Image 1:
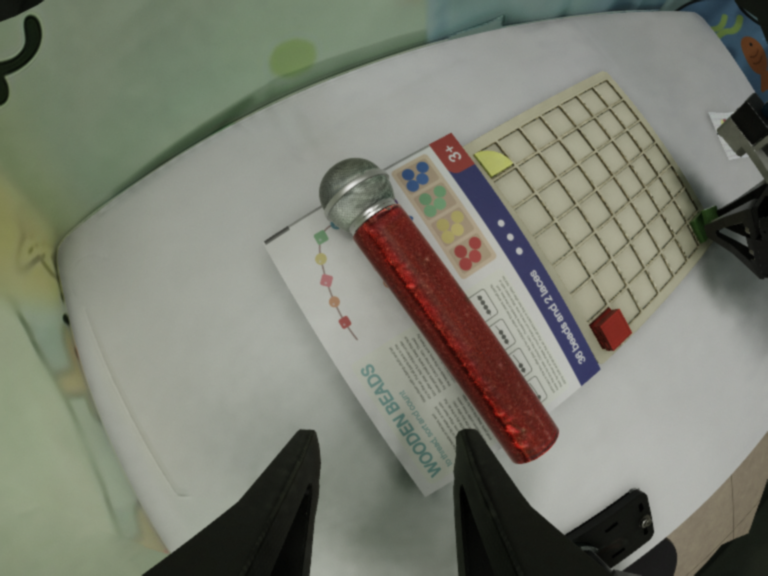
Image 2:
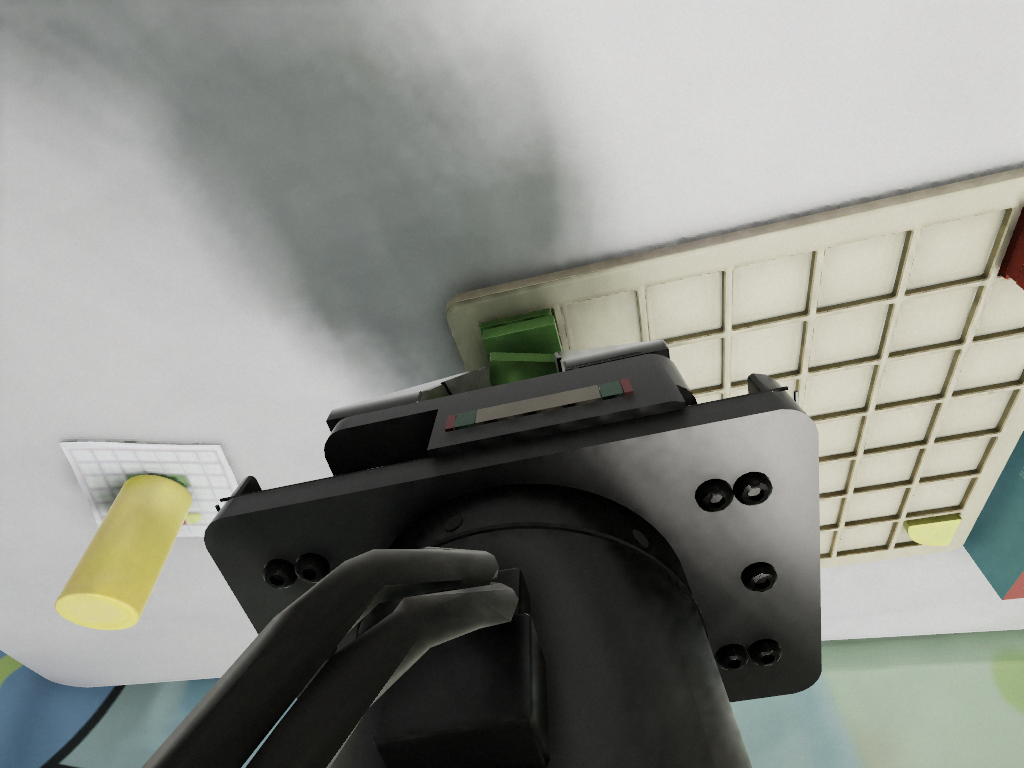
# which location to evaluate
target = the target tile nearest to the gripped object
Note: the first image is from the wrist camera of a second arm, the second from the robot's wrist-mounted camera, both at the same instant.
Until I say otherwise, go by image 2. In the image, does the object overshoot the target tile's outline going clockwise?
Yes.

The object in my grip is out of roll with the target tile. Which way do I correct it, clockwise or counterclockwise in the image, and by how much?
Counterclockwise, by 16.5°.

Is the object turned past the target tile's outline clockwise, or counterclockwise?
clockwise

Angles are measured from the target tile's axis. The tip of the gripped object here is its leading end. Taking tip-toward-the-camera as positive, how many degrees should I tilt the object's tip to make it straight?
9.2 degrees

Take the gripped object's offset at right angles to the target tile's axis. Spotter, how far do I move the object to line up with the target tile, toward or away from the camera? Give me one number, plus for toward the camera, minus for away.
+3.1 mm
